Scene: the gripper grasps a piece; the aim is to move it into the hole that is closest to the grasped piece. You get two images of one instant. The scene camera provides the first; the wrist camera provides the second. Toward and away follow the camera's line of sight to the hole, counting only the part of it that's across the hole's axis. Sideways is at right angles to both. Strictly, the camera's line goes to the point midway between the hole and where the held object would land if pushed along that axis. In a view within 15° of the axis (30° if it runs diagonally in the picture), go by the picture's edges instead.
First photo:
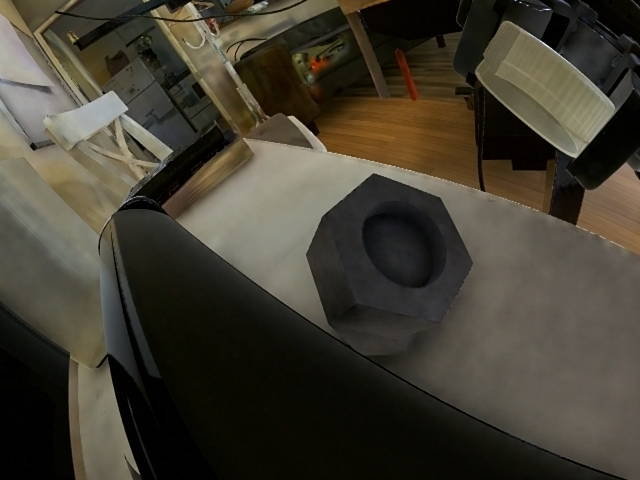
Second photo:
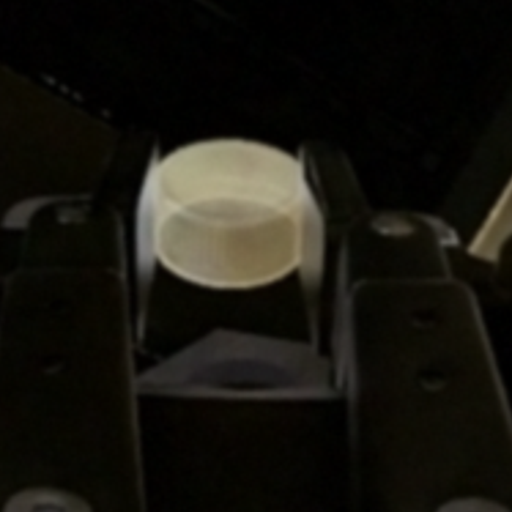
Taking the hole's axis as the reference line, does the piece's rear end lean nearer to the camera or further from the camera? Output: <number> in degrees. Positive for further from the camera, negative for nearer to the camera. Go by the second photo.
-2
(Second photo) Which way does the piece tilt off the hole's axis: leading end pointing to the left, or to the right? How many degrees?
5 degrees left
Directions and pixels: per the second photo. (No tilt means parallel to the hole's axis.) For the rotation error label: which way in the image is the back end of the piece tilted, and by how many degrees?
Right, 5°
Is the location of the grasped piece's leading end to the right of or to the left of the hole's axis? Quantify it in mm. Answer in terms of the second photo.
1 mm right
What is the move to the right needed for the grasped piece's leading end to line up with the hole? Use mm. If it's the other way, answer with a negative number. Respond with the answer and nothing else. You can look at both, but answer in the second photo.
-1
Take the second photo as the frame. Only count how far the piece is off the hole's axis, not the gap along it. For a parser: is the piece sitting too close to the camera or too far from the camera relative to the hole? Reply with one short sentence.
It is too close to the camera.
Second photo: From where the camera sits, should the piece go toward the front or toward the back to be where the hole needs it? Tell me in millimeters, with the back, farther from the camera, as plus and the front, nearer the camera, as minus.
+7 mm
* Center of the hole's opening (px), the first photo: [407, 241]
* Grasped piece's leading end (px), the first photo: [530, 108]
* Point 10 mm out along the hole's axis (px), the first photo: [424, 224]
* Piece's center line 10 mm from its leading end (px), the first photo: [556, 70]
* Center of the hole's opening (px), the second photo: [240, 403]
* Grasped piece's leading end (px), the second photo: [229, 238]
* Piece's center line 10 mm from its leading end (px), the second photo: [231, 191]
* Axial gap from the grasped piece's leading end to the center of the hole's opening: 50 mm
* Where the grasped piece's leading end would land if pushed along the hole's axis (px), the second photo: [245, 426]
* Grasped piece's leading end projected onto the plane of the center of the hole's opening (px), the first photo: [418, 228]
